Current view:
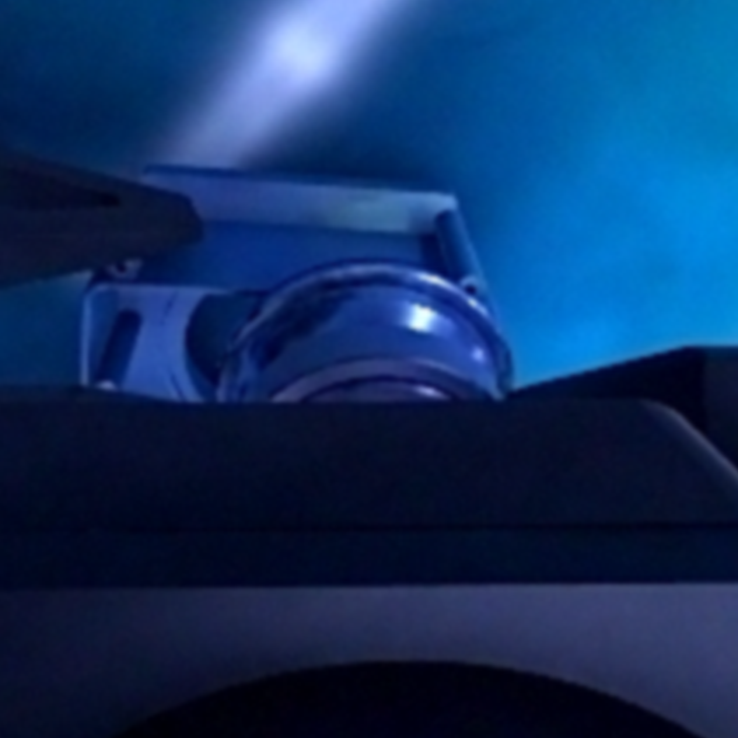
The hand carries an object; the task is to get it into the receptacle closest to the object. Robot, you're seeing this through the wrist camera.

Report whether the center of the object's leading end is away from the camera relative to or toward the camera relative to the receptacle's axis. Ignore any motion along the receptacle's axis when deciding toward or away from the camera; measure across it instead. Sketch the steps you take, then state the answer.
Leading end at [365, 385], receptacle at [287, 421]
Gap along the axis ≈ 11.7 mm
Pushed straight in, it lands at [361, 349]
Its miss has a component of 68.8 px toward the camera
Scale that way ≈ 4.22 px/mm
Offset = 68.8 / 4.22 = 16.3 mm
So: Toward
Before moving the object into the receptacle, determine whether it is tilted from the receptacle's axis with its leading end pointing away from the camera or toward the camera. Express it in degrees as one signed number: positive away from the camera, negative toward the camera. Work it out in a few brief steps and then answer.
If it were straight, the object would be seen about 36° from end-on
It's seen about 36° from end-on
Its rear end leans 36 - 36 = 0°
So: 0
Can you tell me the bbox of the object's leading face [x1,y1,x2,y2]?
[219, 258, 508, 496]
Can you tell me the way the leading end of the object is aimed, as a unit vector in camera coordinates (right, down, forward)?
[-0.07, -0.44, 0.89]
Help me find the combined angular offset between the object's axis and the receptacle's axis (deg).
1°
